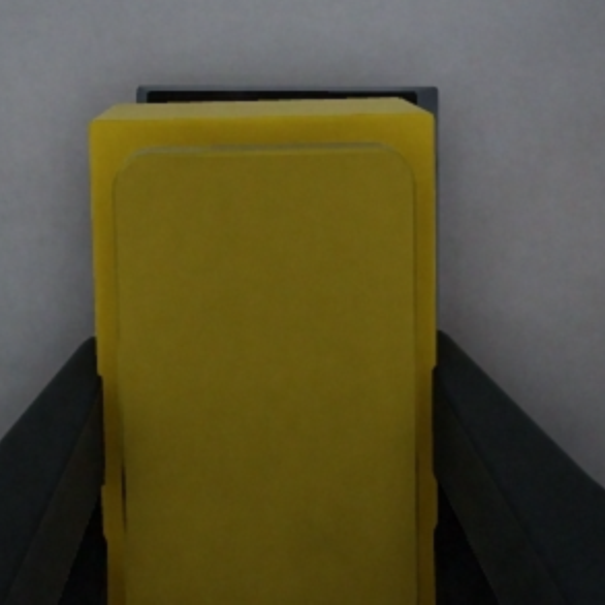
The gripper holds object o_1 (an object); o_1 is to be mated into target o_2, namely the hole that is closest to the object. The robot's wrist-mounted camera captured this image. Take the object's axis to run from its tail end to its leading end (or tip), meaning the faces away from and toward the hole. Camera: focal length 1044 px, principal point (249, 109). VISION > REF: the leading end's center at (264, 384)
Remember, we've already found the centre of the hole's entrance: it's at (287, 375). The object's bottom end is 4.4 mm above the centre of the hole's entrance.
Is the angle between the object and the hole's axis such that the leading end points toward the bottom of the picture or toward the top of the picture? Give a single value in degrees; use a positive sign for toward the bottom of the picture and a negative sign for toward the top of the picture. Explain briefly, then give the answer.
Leading end at (264, 384)
20 mm back along its center line: (269, 458)
If it were straight, that would be at (270, 435)
The difference has a component of 23.7 px toward the bottom of the picture
At about 10.85 px/mm, that's 23.7 / 10.85 = 2.2 mm
Its tail end leans asin(2.2 / 20) = 6° that way, so its leading end points toward the top of the picture
=> -6

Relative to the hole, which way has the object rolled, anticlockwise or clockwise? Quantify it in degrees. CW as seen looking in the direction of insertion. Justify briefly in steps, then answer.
Across its leading end, its midline runs from (122, 387) to (405, 380)
Matched to the hole, that would run from (122, 384) to (405, 384)
So it's rolled about 1° anticlockwise
=> anticlockwise, 1 degree

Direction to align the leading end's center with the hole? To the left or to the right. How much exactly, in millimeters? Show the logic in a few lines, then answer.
Leading end at (264, 384), hole at (287, 375)
Gap along the axis ≈ 4.4 mm
Pushed straight in, it lands at (263, 375)
Its miss has a component of 24.3 px to the left
Scale that way ≈ 8.61 px/mm
Offset = 24.3 / 8.61 = 2.8 mm
=> right, 2.8 mm
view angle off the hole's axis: 13 degrees
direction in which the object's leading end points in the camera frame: [-0.01, -0.09, 1.00]
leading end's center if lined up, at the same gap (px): (289, 384)
